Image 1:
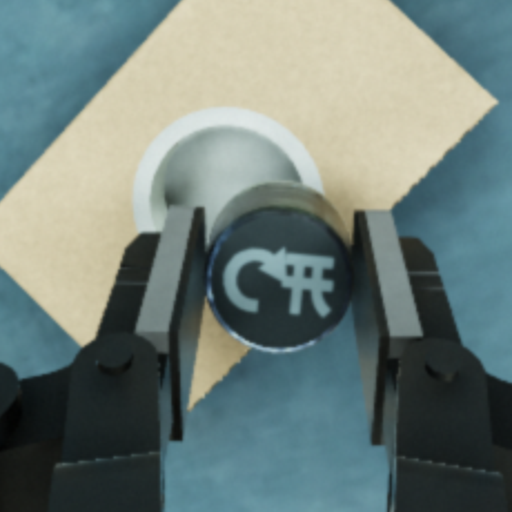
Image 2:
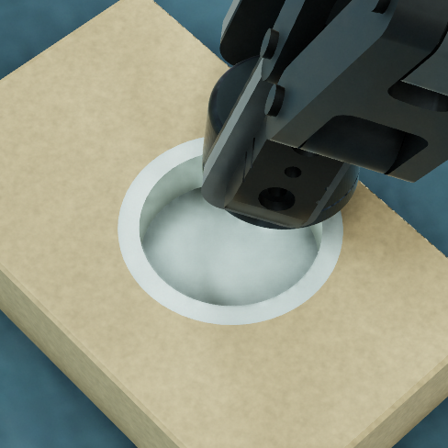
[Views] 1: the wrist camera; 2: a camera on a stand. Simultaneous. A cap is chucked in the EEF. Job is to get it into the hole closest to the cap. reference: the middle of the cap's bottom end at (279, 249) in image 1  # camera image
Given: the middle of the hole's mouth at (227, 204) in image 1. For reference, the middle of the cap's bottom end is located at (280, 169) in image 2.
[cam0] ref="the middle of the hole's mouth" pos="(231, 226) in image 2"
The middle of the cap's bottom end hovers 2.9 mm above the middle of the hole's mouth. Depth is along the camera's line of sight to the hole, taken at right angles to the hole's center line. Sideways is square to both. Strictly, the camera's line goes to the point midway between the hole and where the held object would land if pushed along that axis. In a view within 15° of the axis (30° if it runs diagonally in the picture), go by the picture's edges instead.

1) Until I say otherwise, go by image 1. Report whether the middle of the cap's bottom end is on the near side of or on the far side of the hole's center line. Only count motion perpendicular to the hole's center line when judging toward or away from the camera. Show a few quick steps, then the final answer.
Image 1: leading end at (279, 249), hole at (227, 204)
Image 2: leading end at (280, 169), hole at (231, 226)
Let g be the gap along the axis, d the offset away from image 1's camera, and s the offset to the right in image 1
s ≈ 14.7 mm
In image 1 it looks 1.3 mm out along the axis: 0.32 g + 0.94 d - 0.12 s = 1.3
In image 2 it looks 11.5 mm out along the axis: 0.53 g - 0.41 d + 0.74 s = 11.5
Solving: g = 2.9 mm, d = 2.3 mm
Answer: far side
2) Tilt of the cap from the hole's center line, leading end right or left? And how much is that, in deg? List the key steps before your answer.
Leading end at (279, 249)
10 mm back along its center line: (279, 265)
If it were straight, that would be at (273, 265)
The difference has a component of 4.8 px right
At about 4.96 px/mm, that's 4.8 / 4.96 = 1.0 mm
Its rear end leans asin(1.0 / 10) = 6° that way, so its leading end points left
Answer: left, 6°
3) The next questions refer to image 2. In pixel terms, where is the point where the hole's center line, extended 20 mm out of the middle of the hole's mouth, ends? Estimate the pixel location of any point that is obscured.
(233, 168)
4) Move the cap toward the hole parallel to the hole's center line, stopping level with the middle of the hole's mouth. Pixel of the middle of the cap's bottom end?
(279, 177)
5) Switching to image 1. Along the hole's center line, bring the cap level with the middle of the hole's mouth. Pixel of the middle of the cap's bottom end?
(281, 244)
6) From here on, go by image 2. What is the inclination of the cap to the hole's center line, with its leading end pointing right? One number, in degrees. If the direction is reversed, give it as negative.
0
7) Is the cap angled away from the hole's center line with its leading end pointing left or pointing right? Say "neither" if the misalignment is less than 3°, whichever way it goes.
neither
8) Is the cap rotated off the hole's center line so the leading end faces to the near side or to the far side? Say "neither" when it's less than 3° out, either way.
near side
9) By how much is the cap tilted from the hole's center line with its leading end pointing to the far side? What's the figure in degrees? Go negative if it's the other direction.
-6
